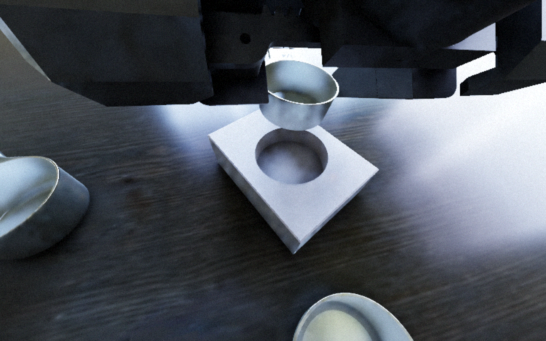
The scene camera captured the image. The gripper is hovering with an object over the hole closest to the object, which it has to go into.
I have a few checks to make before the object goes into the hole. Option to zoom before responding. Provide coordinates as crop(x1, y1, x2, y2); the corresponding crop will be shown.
crop(190, 10, 390, 210)
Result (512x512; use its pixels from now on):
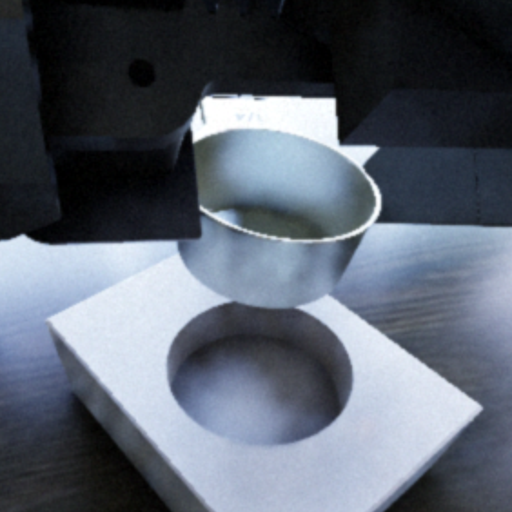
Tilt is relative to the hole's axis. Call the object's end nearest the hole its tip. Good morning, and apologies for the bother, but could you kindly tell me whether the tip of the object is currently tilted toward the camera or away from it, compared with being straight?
Toward
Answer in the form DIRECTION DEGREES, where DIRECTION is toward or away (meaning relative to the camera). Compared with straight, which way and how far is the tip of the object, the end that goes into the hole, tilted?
toward 2
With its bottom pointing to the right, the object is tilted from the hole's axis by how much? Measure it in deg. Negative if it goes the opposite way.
-6
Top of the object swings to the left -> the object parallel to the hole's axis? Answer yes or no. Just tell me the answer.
Yes
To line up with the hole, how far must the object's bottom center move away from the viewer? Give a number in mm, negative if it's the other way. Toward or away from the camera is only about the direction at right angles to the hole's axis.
-35
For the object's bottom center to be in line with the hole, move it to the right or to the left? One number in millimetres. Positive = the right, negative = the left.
5
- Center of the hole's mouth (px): [259, 364]
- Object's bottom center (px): [259, 253]
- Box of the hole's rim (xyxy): [166, 300, 353, 445]
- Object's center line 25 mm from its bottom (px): [277, 179]
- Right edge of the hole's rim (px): [353, 376]
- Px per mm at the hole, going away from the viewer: 2.5
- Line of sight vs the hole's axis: 40 degrees
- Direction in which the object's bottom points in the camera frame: [-0.12, 0.57, 0.81]
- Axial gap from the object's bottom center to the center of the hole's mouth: 14 mm
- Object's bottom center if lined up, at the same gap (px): [264, 333]
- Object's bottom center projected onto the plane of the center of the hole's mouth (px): [255, 287]
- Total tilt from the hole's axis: 6 degrees
